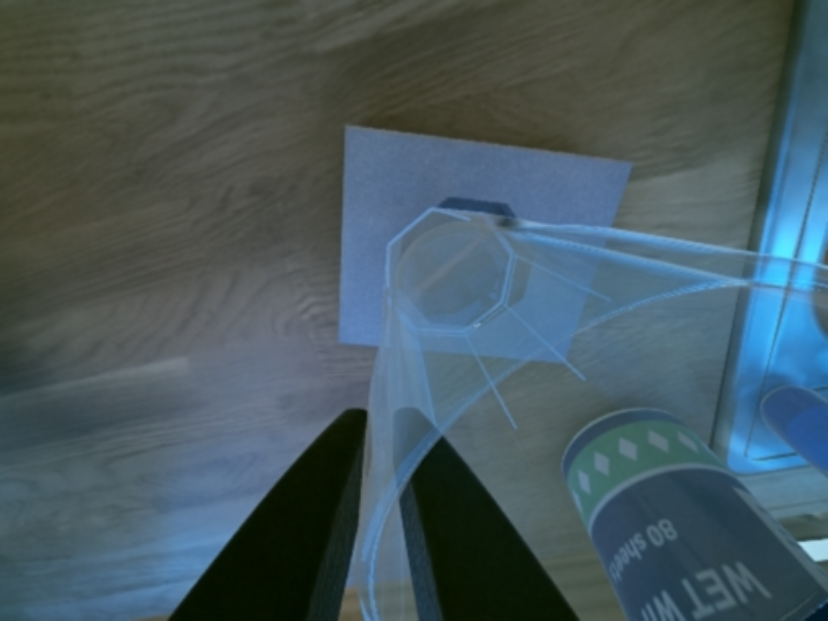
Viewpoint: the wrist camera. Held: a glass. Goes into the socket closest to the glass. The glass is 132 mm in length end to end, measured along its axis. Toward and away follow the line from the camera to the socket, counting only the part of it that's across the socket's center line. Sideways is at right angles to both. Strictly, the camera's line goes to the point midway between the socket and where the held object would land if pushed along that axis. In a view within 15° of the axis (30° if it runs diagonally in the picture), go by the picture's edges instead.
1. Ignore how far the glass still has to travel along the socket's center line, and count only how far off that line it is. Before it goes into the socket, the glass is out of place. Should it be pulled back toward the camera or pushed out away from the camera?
Pushed out
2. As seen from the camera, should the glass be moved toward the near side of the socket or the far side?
far
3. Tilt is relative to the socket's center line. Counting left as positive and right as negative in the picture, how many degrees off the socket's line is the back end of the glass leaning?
-8°
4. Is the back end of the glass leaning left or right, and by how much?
Right, 8°
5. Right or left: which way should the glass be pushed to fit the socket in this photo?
It should be pushed to the right.
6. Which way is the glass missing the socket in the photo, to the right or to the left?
It's missing it to the left.
